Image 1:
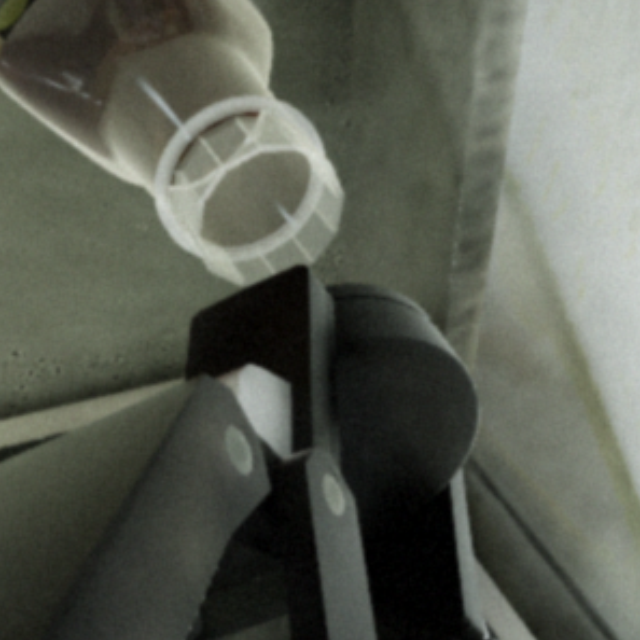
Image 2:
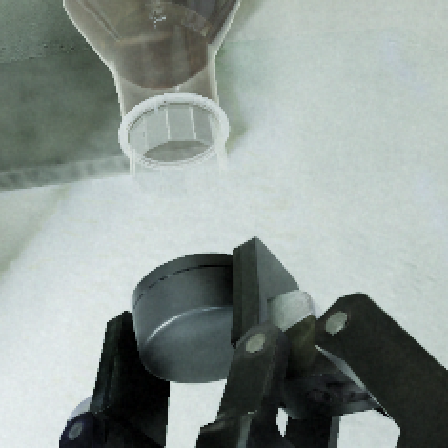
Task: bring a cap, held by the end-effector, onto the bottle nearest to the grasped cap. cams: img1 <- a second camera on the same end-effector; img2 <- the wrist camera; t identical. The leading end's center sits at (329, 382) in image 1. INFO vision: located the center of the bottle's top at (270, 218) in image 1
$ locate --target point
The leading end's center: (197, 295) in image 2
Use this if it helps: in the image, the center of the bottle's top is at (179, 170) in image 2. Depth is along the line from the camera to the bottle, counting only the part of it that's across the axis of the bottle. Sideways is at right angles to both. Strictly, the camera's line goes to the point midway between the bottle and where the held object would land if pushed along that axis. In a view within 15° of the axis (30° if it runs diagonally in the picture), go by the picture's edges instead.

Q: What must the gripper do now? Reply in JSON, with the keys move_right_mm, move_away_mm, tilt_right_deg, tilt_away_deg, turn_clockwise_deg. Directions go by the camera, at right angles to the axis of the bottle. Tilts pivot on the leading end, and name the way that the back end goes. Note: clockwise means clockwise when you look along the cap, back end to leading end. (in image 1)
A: {"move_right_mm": 9.5, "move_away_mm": 5.7, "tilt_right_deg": 4, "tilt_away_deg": 6, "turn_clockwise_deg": 0}
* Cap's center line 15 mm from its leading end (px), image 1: (359, 436)
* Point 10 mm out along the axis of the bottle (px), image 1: (289, 241)
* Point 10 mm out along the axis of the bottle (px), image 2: (182, 193)
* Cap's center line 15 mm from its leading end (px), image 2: (207, 341)
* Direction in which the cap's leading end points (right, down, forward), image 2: [-0.17, -0.71, 0.69]
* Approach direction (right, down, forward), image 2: [-0.11, -0.79, 0.61]
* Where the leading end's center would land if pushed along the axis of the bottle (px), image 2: (177, 148)
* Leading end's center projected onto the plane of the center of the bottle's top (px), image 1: (219, 227)
